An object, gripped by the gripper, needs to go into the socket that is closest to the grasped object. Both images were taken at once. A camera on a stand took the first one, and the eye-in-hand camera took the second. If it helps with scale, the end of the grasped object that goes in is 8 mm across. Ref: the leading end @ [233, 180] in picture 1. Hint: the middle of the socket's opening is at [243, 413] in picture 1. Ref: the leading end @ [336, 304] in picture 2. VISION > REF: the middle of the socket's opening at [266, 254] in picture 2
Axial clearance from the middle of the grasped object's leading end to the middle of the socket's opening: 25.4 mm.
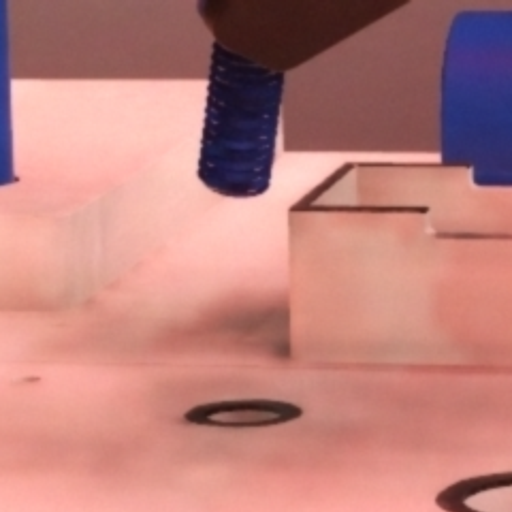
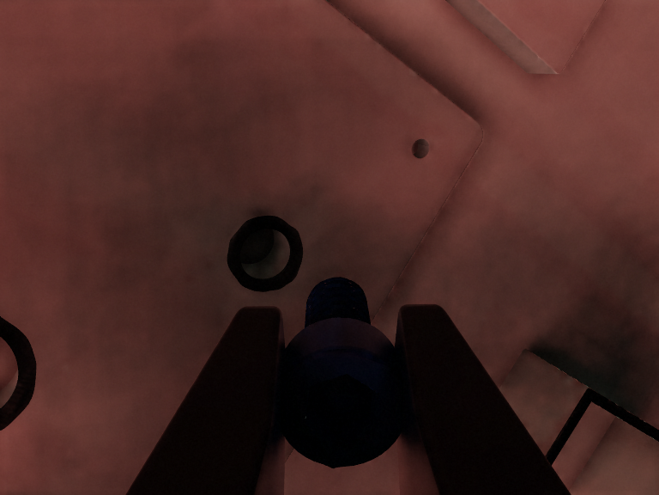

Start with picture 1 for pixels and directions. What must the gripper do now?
Tilt the object's back end 8° to the left and 20° further from the camera, pivoting on its leading end. Move the object 0.5 mm to the right and 2.4 mm nearer to the camera. Then guide it straight in.
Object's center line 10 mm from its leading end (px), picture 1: [243, 98]
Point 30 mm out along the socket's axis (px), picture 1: [237, 141]
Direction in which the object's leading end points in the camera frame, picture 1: [-0.09, 0.82, 0.56]
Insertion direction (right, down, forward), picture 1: [0.03, 0.97, 0.26]
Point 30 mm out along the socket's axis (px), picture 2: [332, 316]
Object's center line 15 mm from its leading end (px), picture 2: [339, 351]
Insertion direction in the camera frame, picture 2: [-0.36, -0.25, 0.90]
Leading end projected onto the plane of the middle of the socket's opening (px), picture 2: [280, 255]
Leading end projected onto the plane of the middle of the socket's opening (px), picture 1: [238, 408]
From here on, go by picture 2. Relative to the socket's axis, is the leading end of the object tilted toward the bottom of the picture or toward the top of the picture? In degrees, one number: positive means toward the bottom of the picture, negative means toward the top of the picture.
0
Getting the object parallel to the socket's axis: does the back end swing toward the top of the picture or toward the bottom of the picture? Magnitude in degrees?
0°
